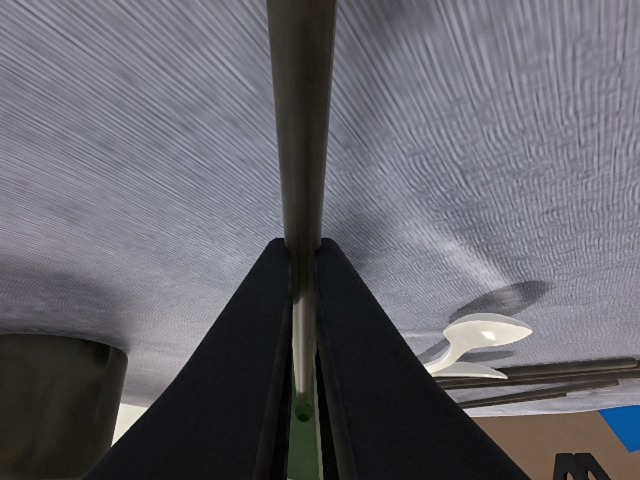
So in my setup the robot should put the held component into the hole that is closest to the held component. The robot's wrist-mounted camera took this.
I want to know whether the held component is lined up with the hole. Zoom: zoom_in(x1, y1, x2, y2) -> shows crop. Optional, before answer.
zoom_in(260, 350, 360, 450)
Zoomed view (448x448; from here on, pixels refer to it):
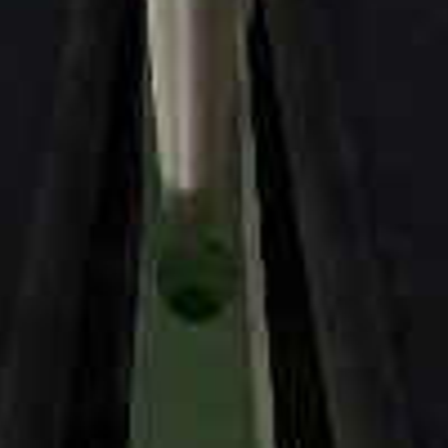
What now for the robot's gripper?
Swing the held component's tail end 6 degrees toward the bottom of the picture, pivoting on its leading end. Move the held component 4.3 mm toward the bottom of the picture. Then slide it straight in.
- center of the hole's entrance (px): (196, 277)
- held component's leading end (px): (193, 210)
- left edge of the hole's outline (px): (156, 277)
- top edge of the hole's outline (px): (197, 234)
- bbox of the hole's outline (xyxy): [156, 234, 236, 321]
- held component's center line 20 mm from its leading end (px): (193, 131)
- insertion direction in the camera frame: [-0.05, 0.50, 0.86]
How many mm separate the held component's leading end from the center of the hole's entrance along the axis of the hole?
Hard to tell when looking along the axis: roughly 0 to 7 mm. A side view would help.
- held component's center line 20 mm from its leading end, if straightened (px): (197, 165)
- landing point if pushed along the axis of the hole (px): (193, 216)
